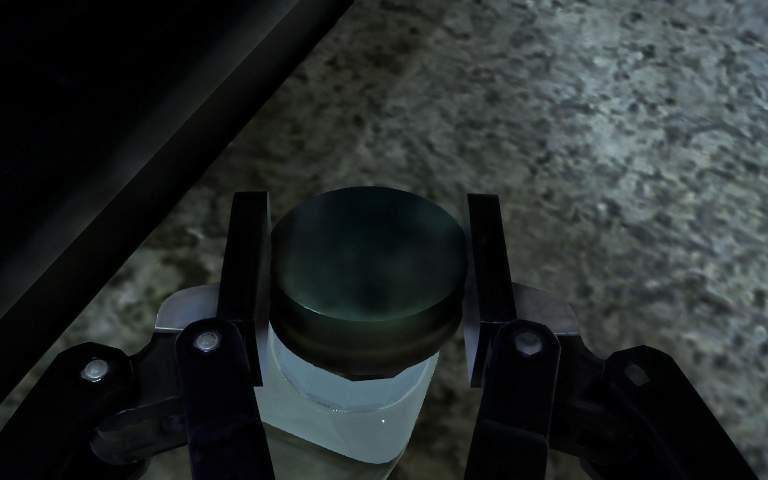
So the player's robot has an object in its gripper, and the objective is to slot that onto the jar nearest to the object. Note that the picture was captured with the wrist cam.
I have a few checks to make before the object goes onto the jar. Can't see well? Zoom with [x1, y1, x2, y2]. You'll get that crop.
[170, 130, 520, 480]
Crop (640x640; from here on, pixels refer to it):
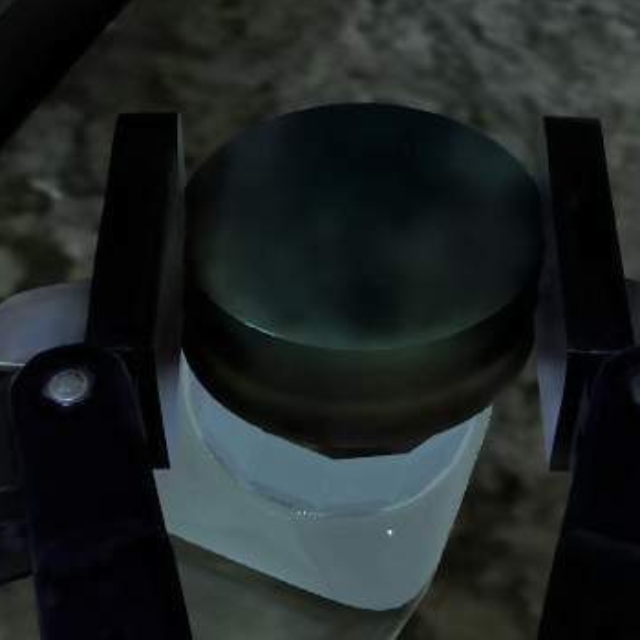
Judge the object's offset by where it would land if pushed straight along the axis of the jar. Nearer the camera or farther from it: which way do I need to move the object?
Farther from it.
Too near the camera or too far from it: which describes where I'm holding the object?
Too near the camera.
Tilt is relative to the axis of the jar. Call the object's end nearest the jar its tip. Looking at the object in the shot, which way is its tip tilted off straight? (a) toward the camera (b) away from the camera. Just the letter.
a
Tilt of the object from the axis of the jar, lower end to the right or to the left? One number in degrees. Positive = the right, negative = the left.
12.2
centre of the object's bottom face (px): [358, 308]
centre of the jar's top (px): [345, 335]
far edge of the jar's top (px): [381, 224]
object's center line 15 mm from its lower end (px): [359, 216]
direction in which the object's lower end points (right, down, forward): [-0.02, 0.76, 0.64]
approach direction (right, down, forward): [-0.20, 0.61, 0.77]
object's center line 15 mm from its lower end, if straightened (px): [381, 237]
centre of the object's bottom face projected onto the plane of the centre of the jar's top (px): [343, 355]
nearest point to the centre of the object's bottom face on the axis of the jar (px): [360, 288]
